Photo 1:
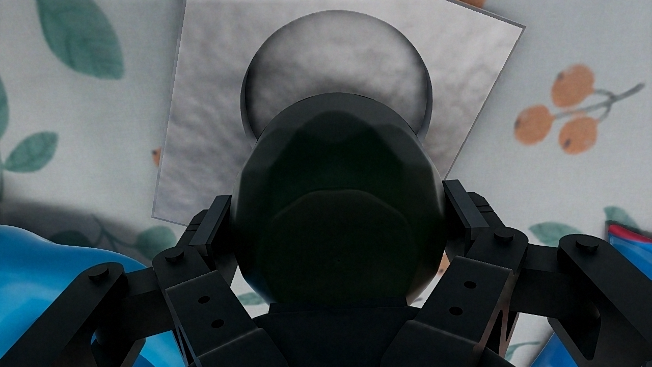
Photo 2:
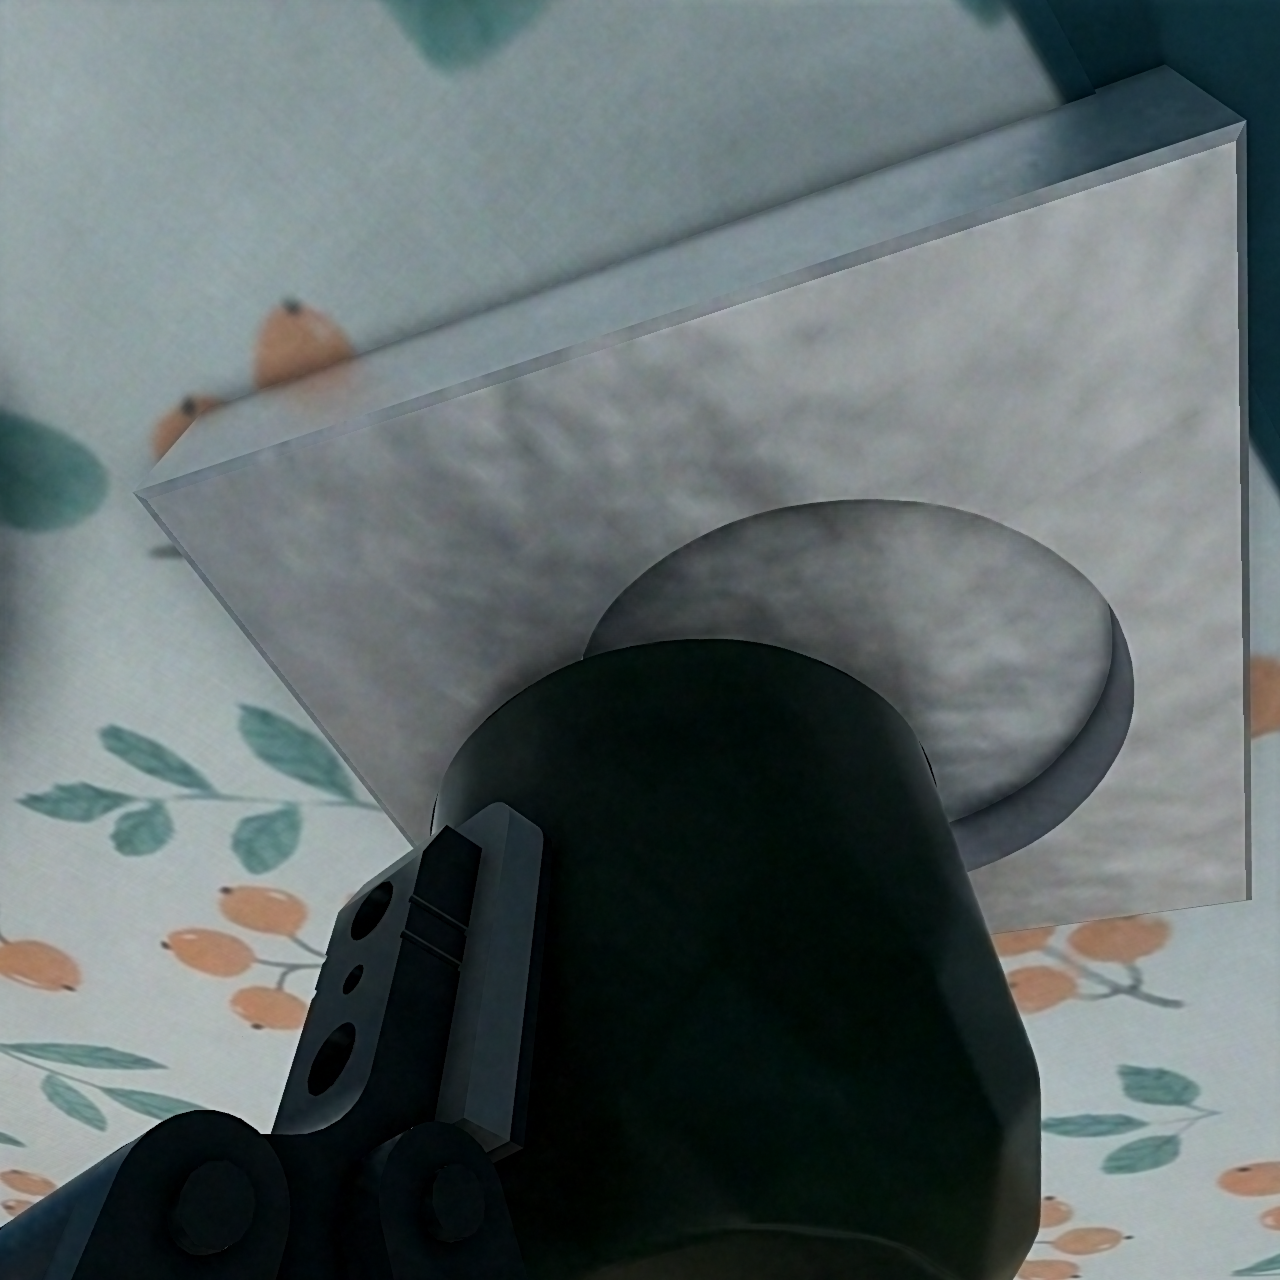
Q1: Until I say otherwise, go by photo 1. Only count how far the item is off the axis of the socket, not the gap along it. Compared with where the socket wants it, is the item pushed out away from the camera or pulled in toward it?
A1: Pushed out
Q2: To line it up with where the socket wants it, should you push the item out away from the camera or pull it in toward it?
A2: Pull in
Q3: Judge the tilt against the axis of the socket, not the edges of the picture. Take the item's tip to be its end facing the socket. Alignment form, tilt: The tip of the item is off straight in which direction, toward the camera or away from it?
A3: The tip is off straight by 11° away from the camera.
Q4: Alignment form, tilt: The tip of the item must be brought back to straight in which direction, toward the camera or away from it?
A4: The tip must be brought back 11° toward the camera.
